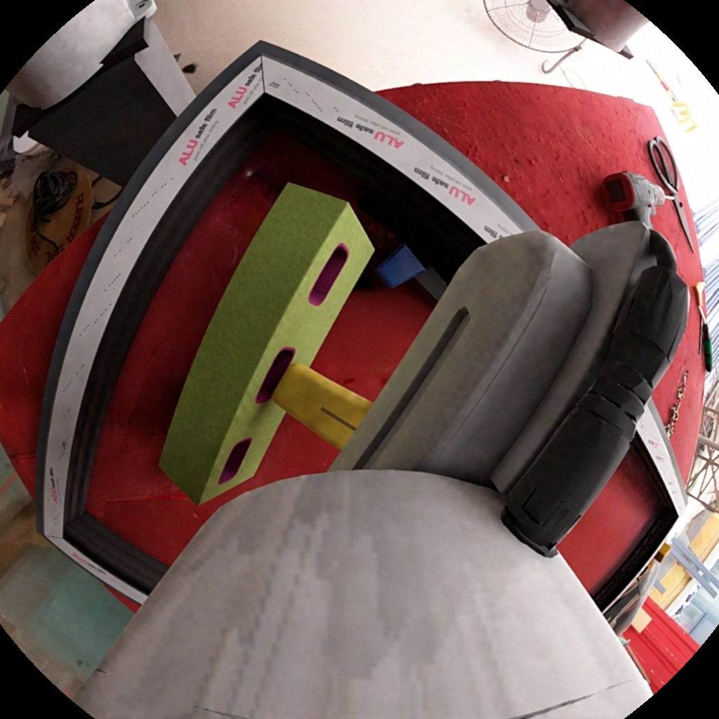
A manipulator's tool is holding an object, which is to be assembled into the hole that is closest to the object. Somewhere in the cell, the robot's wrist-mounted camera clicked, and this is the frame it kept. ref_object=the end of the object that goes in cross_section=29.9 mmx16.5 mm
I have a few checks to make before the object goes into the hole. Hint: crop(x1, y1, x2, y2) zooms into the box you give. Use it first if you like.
crop(240, 320, 390, 470)
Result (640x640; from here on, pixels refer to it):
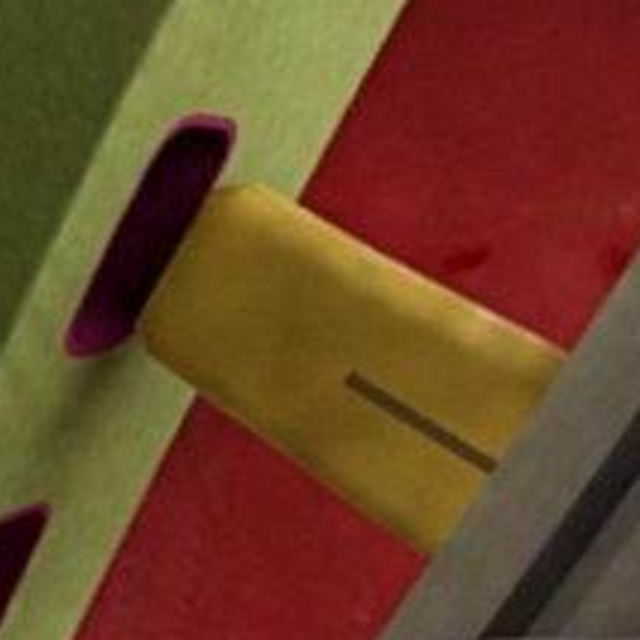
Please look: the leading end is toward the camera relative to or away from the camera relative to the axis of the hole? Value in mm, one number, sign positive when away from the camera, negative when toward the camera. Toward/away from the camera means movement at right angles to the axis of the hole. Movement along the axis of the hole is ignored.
2.6
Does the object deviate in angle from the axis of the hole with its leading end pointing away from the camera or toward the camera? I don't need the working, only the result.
Toward
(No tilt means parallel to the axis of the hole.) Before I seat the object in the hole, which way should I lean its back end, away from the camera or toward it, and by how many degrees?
Toward the camera, by 12 degrees.
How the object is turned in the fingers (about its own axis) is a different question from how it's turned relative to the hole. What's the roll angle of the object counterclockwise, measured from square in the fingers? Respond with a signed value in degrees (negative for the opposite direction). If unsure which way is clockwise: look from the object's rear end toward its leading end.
-8
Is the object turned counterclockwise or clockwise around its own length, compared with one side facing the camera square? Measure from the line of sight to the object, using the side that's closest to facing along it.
Counterclockwise
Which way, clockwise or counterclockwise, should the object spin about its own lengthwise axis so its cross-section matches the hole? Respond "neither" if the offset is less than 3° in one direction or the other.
Counterclockwise
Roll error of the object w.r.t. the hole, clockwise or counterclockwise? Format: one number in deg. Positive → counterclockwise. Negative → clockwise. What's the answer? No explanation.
-6
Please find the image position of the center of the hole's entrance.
[151, 237]
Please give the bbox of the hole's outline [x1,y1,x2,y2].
[72, 124, 229, 347]
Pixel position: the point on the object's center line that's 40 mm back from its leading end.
[436, 418]
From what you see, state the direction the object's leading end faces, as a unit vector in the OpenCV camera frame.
[-0.85, -0.53, 0.02]
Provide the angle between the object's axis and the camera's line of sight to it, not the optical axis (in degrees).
79°
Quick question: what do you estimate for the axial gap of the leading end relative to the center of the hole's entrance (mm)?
4.0 mm
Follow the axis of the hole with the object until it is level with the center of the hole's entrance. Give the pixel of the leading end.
[159, 239]
